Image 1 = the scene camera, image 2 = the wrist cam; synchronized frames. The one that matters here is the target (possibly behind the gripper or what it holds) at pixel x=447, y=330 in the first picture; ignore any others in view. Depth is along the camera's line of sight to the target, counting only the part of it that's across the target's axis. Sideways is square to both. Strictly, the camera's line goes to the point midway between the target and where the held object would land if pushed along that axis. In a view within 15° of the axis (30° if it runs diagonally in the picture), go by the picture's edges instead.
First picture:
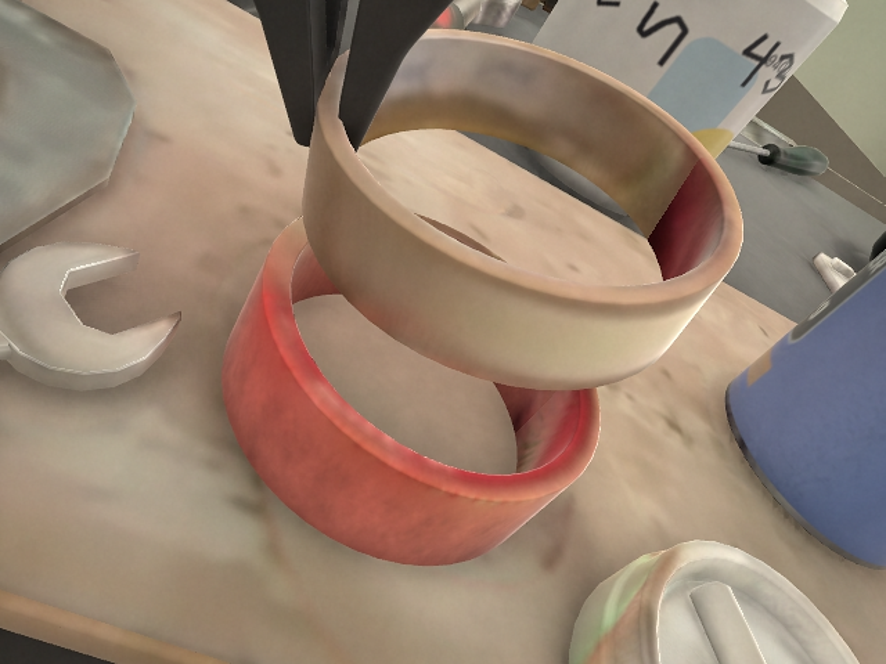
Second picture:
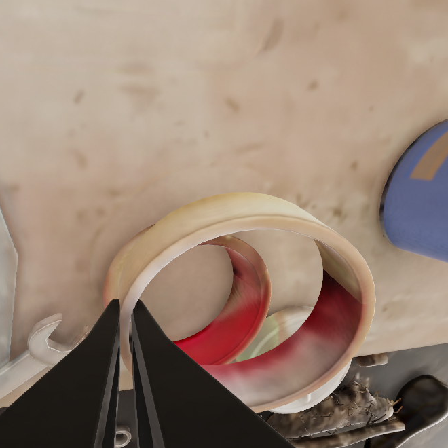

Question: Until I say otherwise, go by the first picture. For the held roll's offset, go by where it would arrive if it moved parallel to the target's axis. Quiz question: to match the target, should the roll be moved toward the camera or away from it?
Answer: Toward it
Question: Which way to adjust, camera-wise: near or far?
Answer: Near.
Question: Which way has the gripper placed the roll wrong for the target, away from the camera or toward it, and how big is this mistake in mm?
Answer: Away from the camera, 17.8 mm.
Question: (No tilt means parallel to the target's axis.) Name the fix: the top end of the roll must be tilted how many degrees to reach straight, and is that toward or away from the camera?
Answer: 10 degrees away from the camera
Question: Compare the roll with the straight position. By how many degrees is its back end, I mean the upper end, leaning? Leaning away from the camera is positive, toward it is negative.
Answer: -10°
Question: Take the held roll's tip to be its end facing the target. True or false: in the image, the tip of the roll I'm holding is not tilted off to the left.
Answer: True
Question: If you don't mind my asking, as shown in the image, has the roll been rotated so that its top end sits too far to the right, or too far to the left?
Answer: Its top end sits 10° too far to the left.
